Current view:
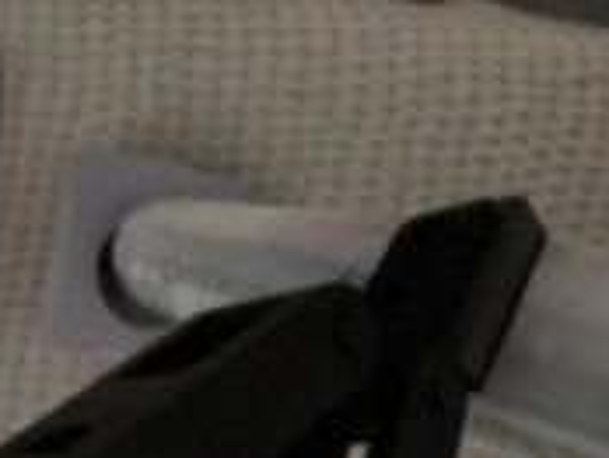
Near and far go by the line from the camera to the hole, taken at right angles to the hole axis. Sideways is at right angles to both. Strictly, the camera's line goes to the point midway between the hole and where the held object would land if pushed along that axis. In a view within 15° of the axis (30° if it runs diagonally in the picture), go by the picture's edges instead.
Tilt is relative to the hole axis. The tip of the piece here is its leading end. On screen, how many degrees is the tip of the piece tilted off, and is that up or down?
14°, up
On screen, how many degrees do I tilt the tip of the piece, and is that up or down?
14°, down
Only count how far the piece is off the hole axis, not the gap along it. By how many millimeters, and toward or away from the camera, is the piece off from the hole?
4.4 mm away from the camera.
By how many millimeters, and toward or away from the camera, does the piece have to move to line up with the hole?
4.4 mm toward the camera.
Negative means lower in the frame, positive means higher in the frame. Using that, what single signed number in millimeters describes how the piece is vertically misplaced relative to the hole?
+4.9 mm
